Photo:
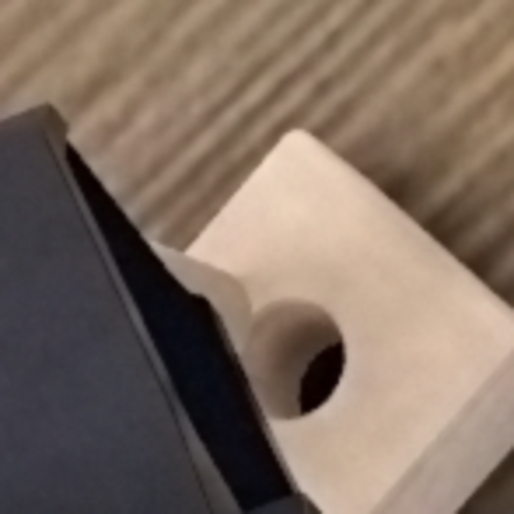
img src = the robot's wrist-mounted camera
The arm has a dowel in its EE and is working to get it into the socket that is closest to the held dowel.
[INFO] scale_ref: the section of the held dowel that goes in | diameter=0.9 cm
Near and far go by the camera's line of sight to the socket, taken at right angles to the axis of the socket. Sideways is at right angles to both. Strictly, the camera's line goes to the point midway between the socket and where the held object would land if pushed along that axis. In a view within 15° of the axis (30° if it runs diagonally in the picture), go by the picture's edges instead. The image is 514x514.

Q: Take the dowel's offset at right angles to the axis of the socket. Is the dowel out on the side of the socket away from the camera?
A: Yes

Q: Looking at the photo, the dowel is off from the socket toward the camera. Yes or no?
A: No
